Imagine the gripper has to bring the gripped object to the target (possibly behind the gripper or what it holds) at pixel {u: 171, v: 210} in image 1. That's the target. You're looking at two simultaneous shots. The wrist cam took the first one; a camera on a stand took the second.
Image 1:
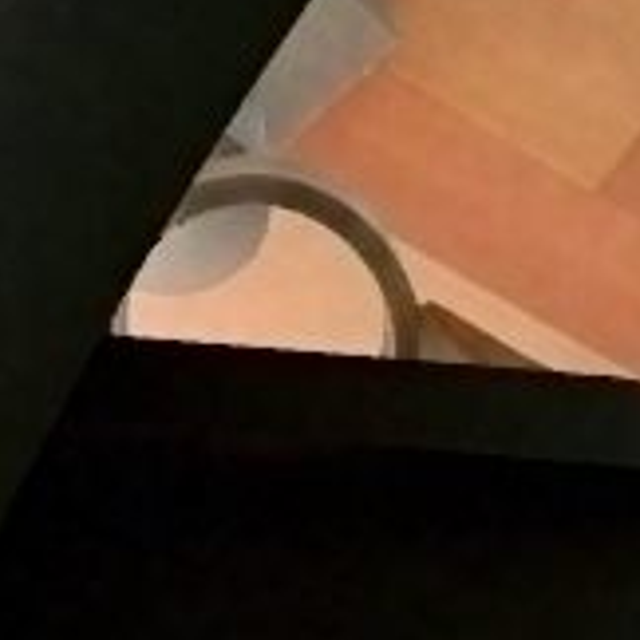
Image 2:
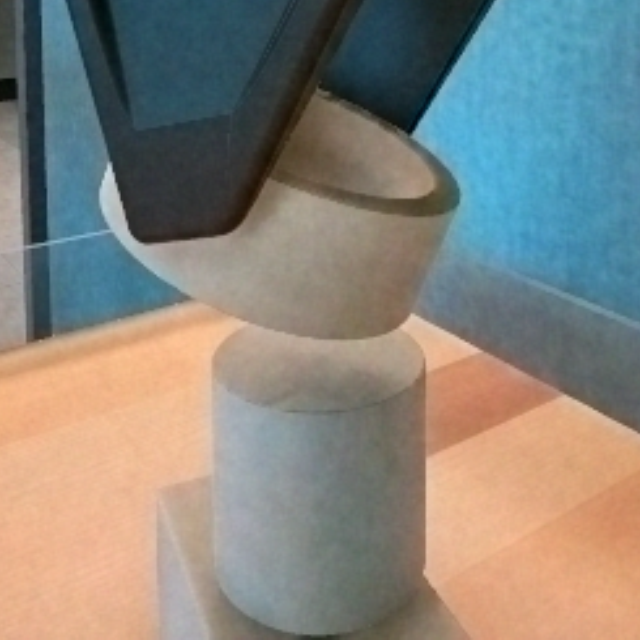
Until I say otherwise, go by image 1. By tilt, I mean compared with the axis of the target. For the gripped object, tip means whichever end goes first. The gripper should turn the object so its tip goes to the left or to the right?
So the tip goes to the left.

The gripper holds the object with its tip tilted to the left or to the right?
The tip is tilted to the right.

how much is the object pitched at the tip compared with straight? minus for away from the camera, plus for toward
-22°

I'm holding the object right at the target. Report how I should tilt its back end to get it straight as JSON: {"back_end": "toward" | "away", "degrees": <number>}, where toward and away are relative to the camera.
{"back_end": "away", "degrees": 22}

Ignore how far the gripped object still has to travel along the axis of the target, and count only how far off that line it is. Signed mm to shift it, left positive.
11.3 mm

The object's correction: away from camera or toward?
Toward the camera.

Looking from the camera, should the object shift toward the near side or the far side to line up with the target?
Near side
